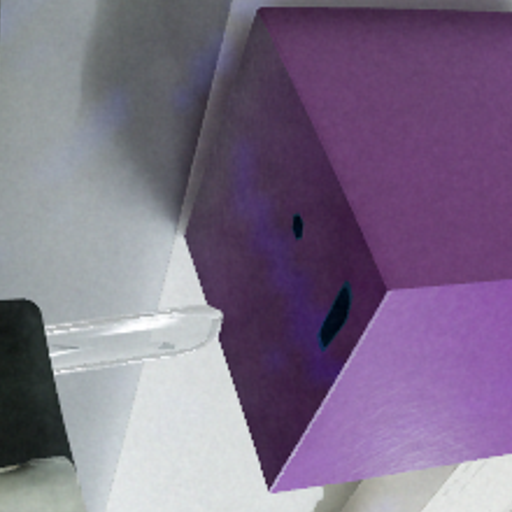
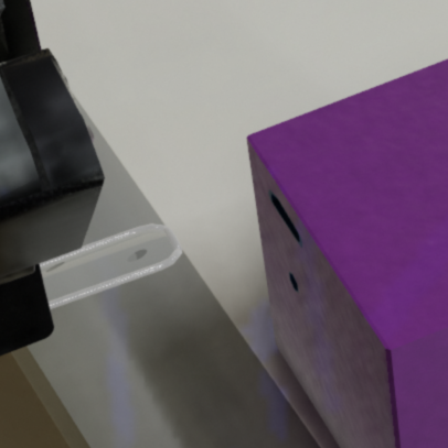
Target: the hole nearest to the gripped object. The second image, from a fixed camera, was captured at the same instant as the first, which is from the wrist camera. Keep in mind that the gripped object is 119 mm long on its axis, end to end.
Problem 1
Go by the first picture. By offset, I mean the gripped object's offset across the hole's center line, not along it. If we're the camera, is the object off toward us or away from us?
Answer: toward us
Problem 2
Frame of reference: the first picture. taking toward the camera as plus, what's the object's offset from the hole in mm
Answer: +3.6 mm
